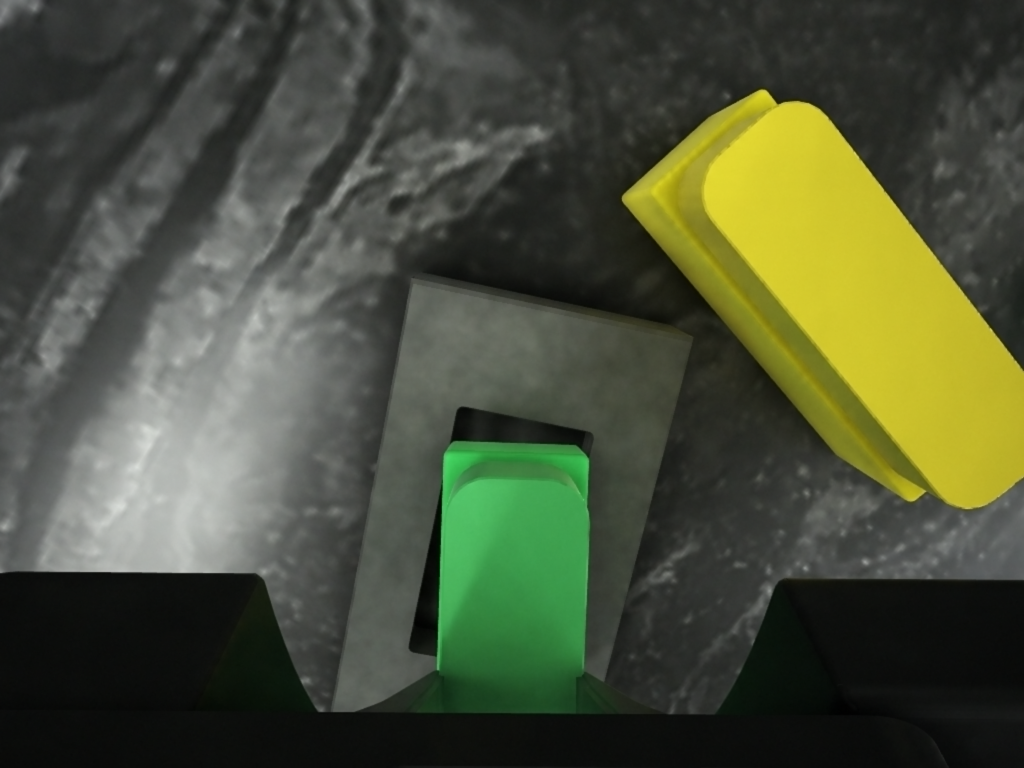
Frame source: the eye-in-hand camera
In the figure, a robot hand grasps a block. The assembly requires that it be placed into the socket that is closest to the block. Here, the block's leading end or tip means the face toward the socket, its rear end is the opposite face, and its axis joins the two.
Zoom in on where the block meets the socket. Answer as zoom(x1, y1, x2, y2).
zoom(200, 238, 730, 768)
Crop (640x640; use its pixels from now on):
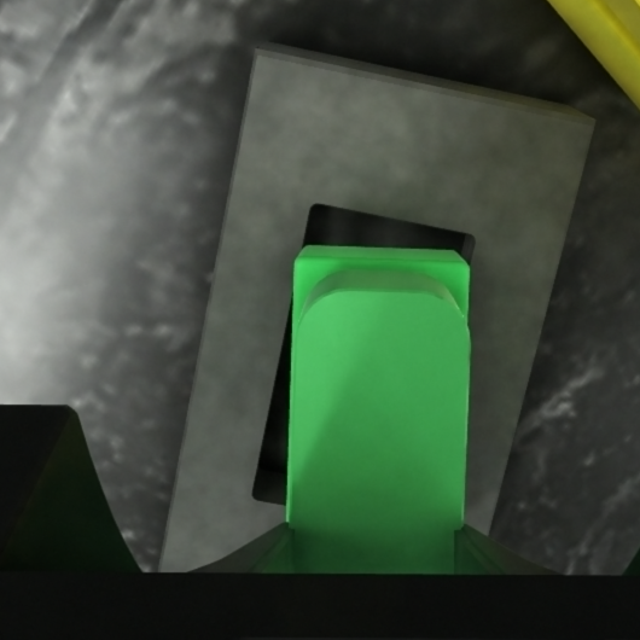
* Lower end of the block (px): (374, 404)
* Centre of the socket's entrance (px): (360, 370)
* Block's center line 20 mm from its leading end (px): (376, 437)
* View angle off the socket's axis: 23°
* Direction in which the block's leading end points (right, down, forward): [-0.02, -0.05, 1.00]
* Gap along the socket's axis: 6.1 mm
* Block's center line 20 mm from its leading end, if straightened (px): (377, 452)
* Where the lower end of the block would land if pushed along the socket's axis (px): (374, 391)

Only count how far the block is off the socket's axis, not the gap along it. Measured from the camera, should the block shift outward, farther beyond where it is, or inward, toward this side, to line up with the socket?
Inward

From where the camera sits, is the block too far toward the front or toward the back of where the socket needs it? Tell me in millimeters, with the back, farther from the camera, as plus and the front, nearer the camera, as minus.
+4.6 mm

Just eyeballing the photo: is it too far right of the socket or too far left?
It's too far right.

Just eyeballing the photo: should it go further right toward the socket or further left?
It should go further left.

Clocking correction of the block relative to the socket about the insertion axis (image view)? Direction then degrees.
CW 10 deg

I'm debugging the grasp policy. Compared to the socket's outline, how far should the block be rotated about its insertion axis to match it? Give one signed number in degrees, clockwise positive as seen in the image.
10°

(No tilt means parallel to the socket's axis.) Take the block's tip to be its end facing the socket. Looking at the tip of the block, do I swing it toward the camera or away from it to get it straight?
Toward

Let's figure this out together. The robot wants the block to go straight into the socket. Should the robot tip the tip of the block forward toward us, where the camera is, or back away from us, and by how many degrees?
Forward toward us, 9 degrees.
